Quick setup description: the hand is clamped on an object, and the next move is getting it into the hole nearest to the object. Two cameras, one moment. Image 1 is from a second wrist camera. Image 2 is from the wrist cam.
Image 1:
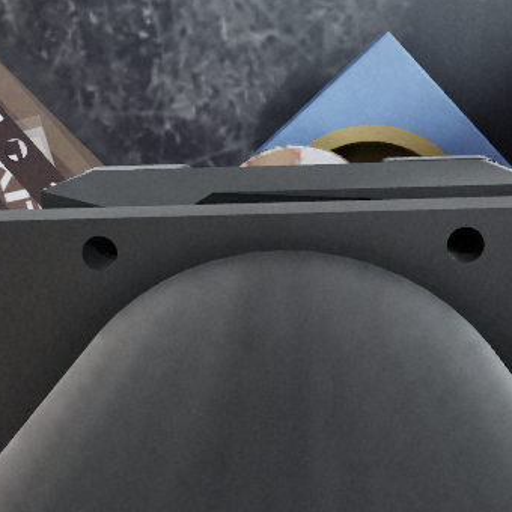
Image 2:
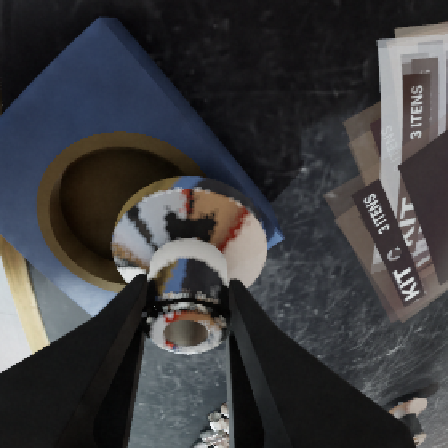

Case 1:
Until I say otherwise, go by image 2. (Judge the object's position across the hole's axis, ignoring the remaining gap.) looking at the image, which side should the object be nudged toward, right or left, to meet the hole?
left
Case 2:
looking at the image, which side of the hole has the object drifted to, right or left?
right
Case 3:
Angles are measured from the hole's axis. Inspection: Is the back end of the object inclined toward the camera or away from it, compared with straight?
The back end is inclined 5.0° away from the camera.
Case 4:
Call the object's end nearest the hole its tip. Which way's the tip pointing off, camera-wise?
Toward the camera.
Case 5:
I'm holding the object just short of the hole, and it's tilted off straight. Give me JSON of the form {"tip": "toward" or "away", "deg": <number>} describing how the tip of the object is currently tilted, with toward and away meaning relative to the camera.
{"tip": "toward", "deg": 5.0}
